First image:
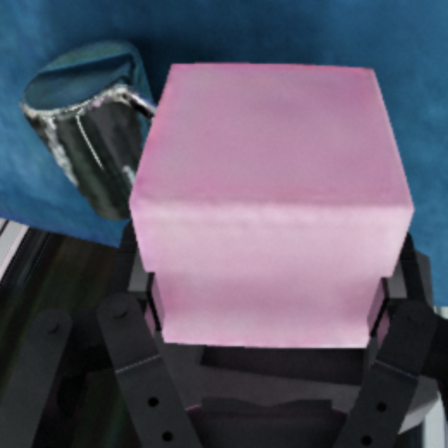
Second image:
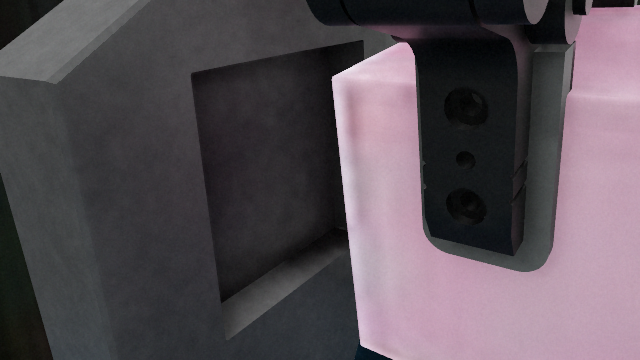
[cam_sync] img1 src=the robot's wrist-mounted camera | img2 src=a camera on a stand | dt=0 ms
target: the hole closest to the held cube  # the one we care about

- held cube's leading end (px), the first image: (266, 269)
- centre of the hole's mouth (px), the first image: (290, 306)
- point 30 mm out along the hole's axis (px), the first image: (295, 264)
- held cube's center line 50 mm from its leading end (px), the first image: (271, 170)
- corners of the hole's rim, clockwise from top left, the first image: (225, 236), (370, 254), (368, 387), (193, 364)
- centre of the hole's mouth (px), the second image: (301, 175)
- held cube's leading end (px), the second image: (416, 165)
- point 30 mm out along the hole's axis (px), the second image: (394, 194)
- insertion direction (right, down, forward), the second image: [-0.81, -0.17, 0.56]
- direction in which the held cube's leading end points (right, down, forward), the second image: [-0.81, -0.18, 0.56]
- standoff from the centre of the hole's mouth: 30.8 mm
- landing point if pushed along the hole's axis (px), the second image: (322, 149)
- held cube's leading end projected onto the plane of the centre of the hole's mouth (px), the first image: (264, 312)

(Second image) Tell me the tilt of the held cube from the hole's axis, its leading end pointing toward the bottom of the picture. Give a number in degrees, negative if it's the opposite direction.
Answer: 0

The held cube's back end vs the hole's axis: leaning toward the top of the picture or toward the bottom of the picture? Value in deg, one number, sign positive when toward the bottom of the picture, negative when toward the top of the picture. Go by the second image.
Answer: 0

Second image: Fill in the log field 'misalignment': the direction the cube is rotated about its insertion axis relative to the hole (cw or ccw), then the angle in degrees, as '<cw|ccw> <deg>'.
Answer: ccw 7

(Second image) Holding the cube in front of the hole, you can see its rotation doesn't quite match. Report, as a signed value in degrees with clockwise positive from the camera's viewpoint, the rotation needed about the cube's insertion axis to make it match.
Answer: +7 degrees

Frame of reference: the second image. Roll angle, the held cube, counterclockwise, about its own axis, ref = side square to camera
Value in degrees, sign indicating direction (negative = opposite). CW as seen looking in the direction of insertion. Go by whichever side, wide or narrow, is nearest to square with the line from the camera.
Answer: 28

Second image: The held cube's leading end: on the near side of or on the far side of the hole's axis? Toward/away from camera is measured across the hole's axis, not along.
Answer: far side

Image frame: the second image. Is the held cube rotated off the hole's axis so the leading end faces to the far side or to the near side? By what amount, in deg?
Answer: 0 degrees

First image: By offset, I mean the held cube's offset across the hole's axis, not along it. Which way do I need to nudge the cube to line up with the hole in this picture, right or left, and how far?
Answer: Right, 11.0 mm
